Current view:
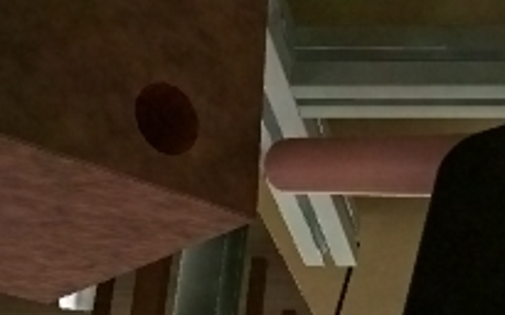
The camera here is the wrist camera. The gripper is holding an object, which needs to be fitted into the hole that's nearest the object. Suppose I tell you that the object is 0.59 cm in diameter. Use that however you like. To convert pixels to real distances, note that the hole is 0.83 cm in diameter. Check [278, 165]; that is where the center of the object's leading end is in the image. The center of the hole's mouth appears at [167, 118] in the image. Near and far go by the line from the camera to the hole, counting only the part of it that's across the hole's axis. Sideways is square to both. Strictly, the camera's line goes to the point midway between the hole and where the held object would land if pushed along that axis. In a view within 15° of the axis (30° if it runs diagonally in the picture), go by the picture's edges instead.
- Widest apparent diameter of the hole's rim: 78 px
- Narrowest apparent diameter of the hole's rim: 58 px
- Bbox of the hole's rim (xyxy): [135, 82, 198, 155]
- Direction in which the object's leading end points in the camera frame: [-0.64, -0.03, 0.76]
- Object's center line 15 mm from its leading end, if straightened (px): [372, 123]
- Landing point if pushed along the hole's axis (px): [239, 182]
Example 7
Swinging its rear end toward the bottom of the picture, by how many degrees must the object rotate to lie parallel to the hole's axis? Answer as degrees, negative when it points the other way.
-13.7
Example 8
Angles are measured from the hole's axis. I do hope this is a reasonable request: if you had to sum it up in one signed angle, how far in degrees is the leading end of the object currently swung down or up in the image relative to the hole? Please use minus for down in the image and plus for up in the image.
+13.7°
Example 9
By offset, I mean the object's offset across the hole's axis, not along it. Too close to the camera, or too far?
Too far.
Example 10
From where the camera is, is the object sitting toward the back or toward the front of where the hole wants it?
back
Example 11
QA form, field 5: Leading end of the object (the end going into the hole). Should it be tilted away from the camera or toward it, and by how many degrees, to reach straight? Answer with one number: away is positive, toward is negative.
-9.3°
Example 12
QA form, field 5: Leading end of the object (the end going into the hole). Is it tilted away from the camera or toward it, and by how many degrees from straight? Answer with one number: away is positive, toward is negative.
9.3°
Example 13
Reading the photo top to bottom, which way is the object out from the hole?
Toward the bottom
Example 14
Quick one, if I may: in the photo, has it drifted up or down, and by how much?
Down, 9.7 mm
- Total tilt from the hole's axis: 16.5 deg
